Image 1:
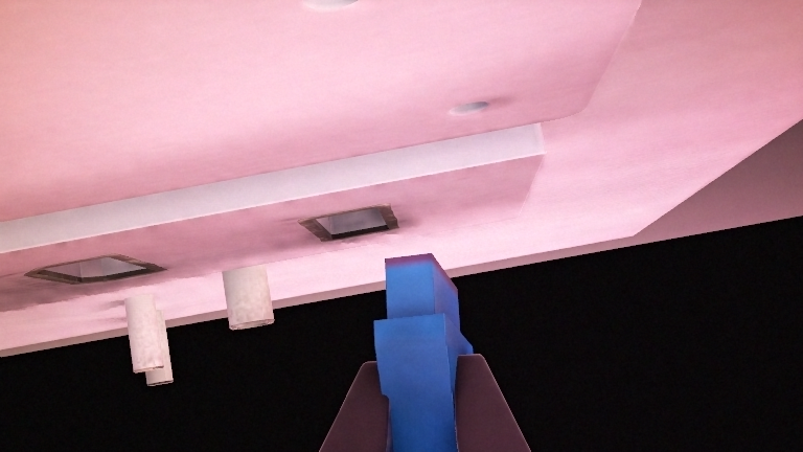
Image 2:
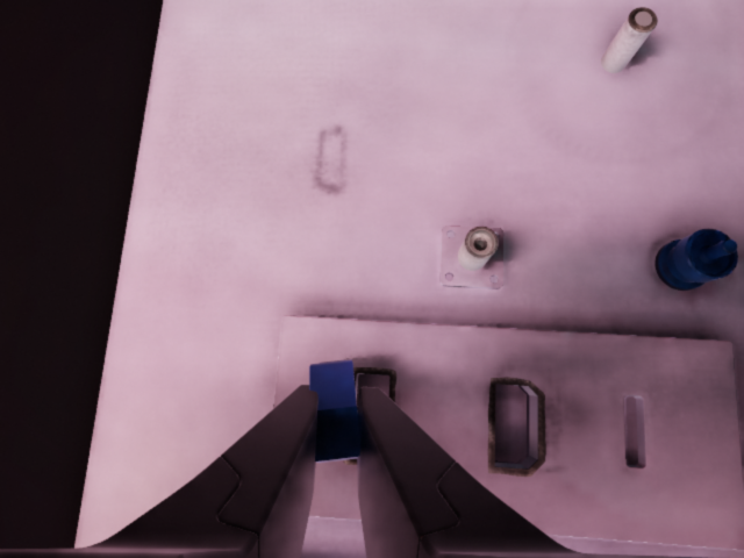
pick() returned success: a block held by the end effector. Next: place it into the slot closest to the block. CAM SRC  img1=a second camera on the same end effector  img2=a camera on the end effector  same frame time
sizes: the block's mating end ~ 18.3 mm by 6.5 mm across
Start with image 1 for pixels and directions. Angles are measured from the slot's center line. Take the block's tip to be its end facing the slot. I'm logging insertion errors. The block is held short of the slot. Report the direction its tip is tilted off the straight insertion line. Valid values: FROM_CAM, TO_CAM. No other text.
FROM_CAM
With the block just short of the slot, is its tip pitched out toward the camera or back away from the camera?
Back away from the camera
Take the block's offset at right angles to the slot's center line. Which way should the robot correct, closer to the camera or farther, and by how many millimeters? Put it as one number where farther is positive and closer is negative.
-3.4 mm
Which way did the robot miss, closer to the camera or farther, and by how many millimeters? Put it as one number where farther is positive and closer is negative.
+3.4 mm
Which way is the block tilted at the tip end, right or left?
Right
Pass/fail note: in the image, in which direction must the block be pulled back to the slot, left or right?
Left
